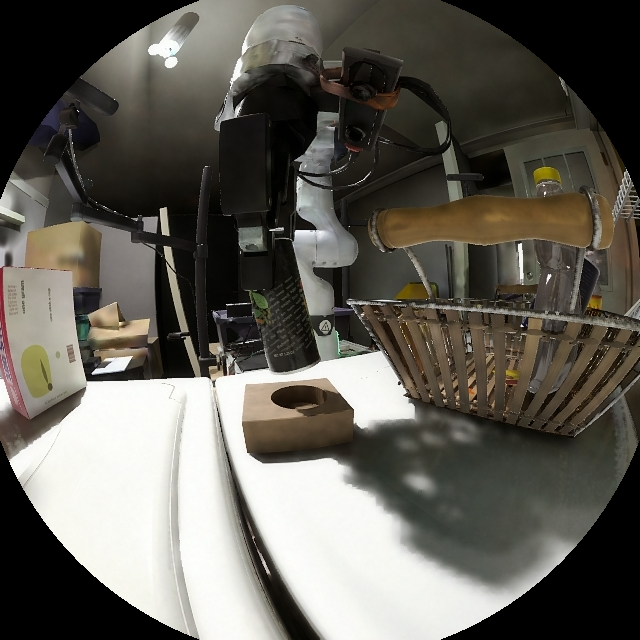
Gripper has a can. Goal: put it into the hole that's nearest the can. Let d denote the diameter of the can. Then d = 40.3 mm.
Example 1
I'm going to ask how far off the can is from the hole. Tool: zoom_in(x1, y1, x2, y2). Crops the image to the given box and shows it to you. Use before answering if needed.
zoom_in(200, 260, 400, 460)
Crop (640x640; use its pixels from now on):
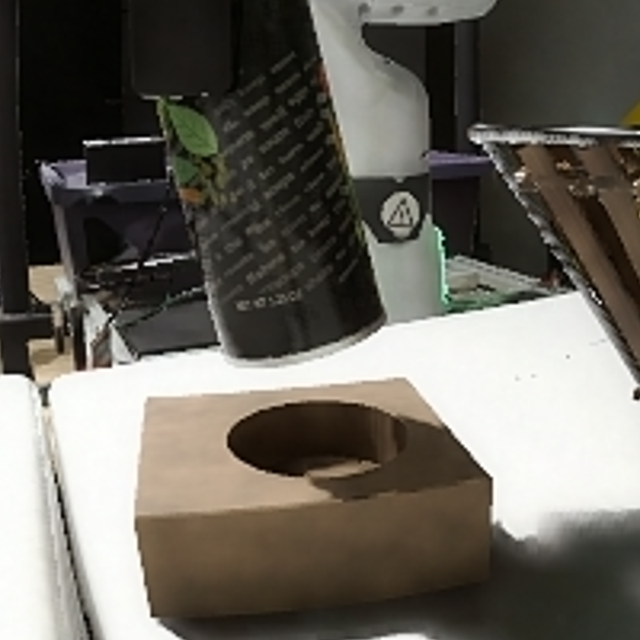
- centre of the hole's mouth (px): (317, 435)
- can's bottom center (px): (305, 337)
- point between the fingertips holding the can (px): (217, 102)
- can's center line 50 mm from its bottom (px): (251, 131)
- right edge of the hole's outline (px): (408, 431)
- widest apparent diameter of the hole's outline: 182 px
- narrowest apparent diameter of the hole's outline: 77 px
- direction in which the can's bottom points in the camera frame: [0.23, 0.97, 0.11]
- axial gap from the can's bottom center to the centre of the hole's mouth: 24.6 mm
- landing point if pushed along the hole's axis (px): (308, 430)
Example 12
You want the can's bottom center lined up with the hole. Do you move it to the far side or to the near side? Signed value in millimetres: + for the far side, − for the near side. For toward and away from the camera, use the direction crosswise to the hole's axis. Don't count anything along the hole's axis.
-2.7
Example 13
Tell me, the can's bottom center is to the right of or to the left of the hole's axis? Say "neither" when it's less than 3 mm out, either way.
neither
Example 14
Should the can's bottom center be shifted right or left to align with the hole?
right
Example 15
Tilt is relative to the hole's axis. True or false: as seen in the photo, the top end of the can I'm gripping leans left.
True
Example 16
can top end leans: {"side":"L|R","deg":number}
{"side":"L","deg":12.8}
